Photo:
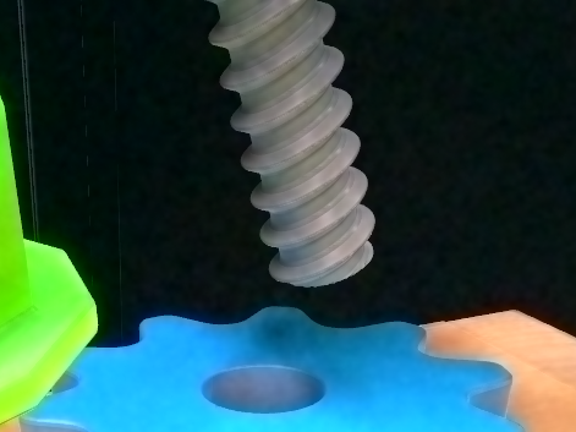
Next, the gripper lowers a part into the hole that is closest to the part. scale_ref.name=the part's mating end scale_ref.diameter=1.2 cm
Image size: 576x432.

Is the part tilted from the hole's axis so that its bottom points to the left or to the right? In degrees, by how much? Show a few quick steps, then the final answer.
Bottom at (321, 268)
20 mm back along its center line: (278, 78)
If it were straight, that would be at (337, 60)
The difference has a component of 57.9 px to the left
At about 10.69 px/mm, that's 57.9 / 10.69 = 5.4 mm
Its tail end leans asin(5.4 / 20) = 16° that way, so its bottom points to the right
So: right, 16°

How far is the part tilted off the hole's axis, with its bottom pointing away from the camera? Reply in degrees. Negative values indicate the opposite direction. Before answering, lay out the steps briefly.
If it were straight, the part would be seen about 73° from end-on
It's seen about 65° from end-on
Its tail end leans 73 - 65 = 8° nearer to the camera, so its bottom points further from the camera
So: 8

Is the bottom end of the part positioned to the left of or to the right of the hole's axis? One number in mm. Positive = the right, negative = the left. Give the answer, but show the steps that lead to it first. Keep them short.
Bottom at (321, 268), hole at (262, 387)
Gap along the axis ≈ 11.3 mm
Pushed straight in, it lands at (314, 368)
Its miss has a component of 50.3 px to the right
Scale that way ≈ 9.21 px/mm
Offset = 50.3 / 9.21 = 5.5 mm
So: 5.5

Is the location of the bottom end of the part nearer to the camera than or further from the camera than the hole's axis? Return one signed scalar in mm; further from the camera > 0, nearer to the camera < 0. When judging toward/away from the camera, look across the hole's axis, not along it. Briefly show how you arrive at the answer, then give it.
Bottom at (321, 268), hole at (262, 387)
Gap along the axis ≈ 11.3 mm
Pushed straight in, it lands at (314, 368)
Its miss has a component of 20.0 px further from the camera
Scale that way ≈ 3.5 px/mm
Offset = 20.0 / 3.5 = 5.7 mm
So: 5.7
